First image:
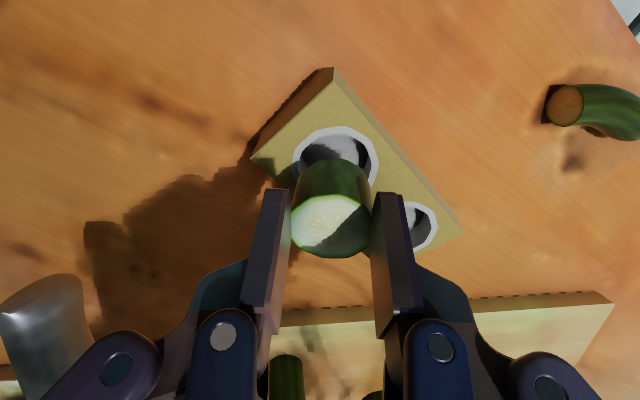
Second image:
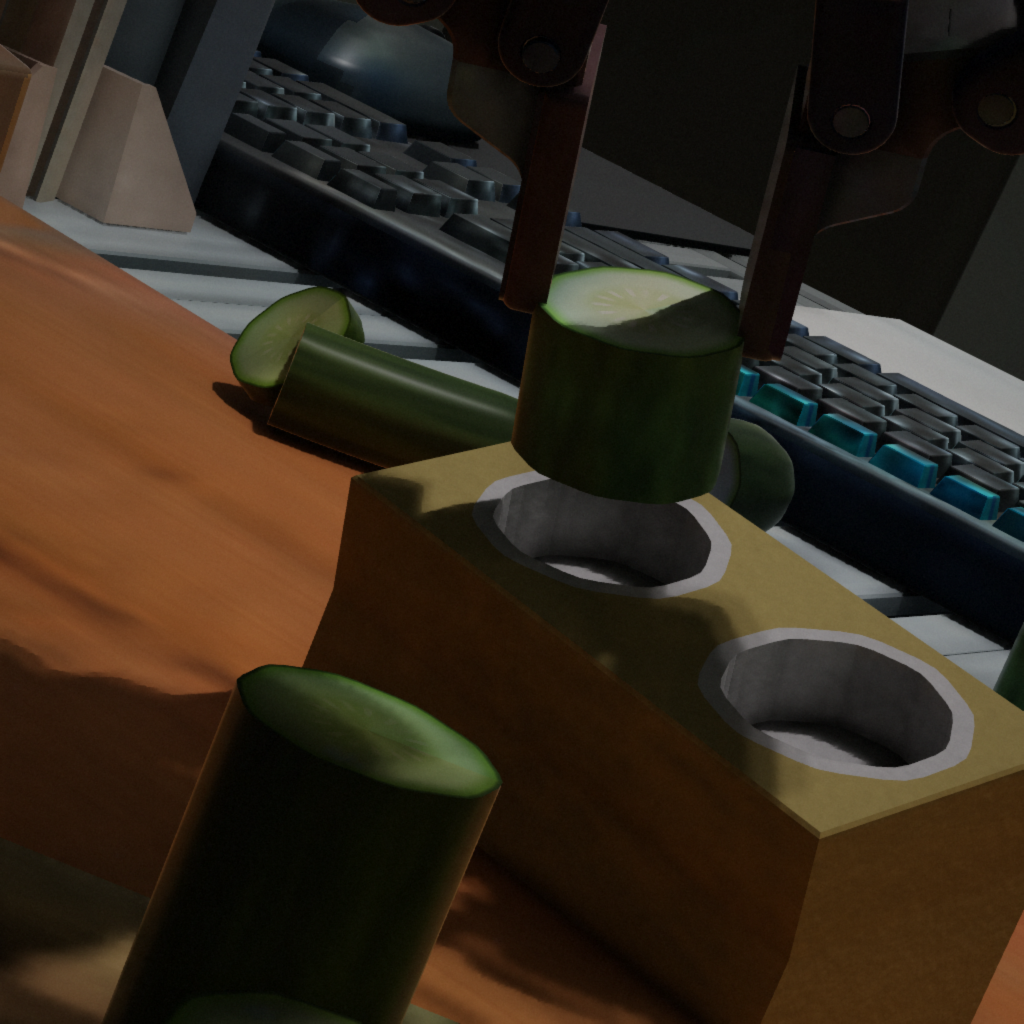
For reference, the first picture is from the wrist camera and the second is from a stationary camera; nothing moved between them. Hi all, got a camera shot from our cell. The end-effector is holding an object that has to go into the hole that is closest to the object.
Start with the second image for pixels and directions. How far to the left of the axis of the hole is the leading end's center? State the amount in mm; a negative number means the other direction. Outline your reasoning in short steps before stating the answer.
Leading end at [617, 453], hole at [604, 529]
Gap along the axis ≈ 14.0 mm
Pushed straight in, it lands at [600, 537]
Its miss has a component of 2.0 px to the left
Scale that way ≈ 6.82 px/mm
Offset = 2.0 / 6.82 = 0.3 mm
Answer: 0.3

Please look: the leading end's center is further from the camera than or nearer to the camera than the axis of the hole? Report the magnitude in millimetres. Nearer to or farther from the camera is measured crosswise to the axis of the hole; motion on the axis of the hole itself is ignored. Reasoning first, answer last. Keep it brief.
The second image: leading end at [617, 453], hole at [604, 529]
The first image: leading end at [333, 191], hole at [334, 167]
Let g be the gap along the axis, d the offset away from the second image's camera, and s the offset to the right in the second image
s ≈ -0.3 mm
In the second image it looks 11.2 mm out along the axis: 0.89 g + 0.47 d = 11.2
In the first image it looks 9.7 mm out along the axis: 0.53 g - 0.85 d + 0.04 s = 9.7
Solving: g = 14.0 mm, d = -2.7 mm
Answer: 2.7 mm nearer

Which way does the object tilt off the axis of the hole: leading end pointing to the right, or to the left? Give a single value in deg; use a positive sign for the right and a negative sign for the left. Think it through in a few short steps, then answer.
Leading end at [617, 453]
20 mm back along its center line: [640, 328]
If it were straight, that would be at [643, 329]
The difference has a component of 2.5 px to the left
At about 7.06 px/mm, that's 2.5 / 7.06 = 0.4 mm
Its back end leans asin(0.4 / 20) = 1° that way, so its leading end points to the right
Answer: 1

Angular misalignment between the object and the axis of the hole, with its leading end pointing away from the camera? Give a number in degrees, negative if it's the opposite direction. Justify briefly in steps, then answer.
Leading end at [617, 453]
20 mm back along its center line: [640, 328]
If it were straight, that would be at [643, 329]
The difference has a component of 1.0 px further from the camera
At about 2.9 px/mm, that's 1.0 / 2.9 = 0.3 mm
Its back end leans asin(0.3 / 20) = 1° that way, so its leading end points nearer to the camera
Answer: -1
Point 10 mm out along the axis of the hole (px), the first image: [334, 180]
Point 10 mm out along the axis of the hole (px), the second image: [616, 470]
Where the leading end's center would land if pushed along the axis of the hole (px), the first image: [333, 172]

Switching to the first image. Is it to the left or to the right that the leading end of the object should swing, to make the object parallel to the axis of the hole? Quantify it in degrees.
1° left
